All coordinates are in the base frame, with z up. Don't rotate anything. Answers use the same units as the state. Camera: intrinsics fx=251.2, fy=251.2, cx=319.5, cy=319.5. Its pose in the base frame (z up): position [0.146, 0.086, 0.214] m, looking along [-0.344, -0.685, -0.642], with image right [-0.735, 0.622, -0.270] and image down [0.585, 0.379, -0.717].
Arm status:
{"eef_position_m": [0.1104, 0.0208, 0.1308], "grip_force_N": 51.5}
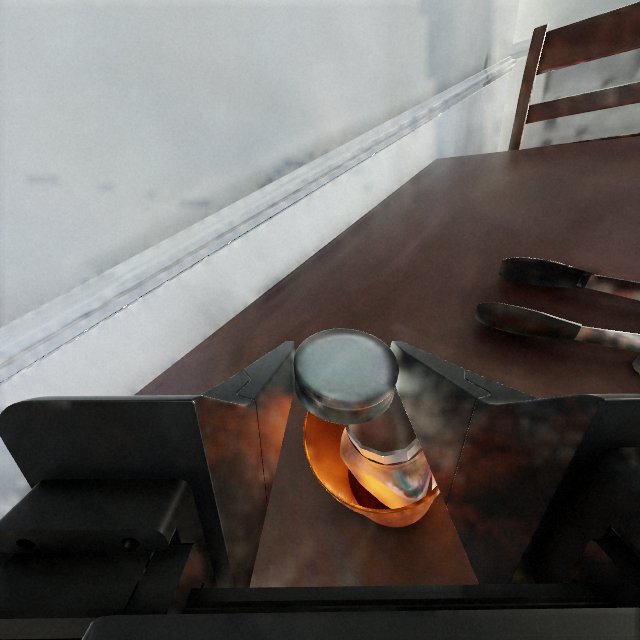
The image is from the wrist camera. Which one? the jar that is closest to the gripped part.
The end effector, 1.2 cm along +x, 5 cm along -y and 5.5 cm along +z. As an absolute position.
[0.1224, -0.0292, 0.1858]
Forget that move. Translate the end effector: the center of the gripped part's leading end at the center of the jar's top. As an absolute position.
[0.1049, 0.0351, 0.1129]
